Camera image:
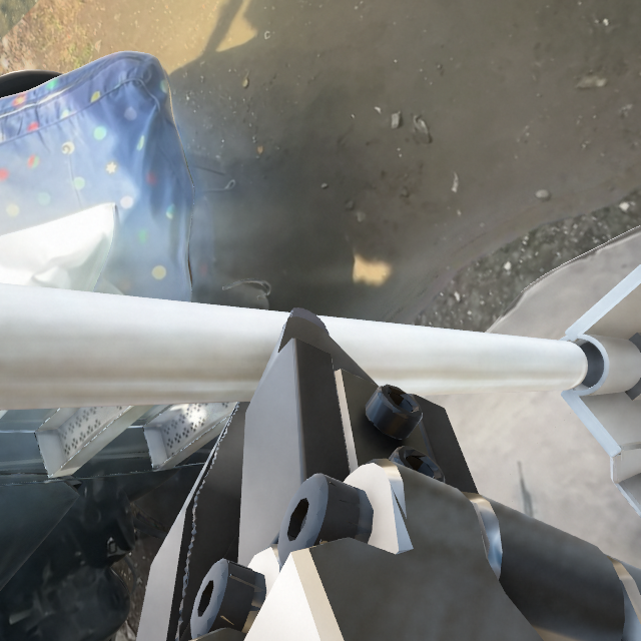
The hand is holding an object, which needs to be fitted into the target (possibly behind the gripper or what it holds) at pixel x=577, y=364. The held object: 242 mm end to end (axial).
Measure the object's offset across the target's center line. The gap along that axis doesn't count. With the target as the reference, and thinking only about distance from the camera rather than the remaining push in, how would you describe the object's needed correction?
Closer to the camera
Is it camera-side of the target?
No.
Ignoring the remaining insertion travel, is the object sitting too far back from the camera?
Yes.
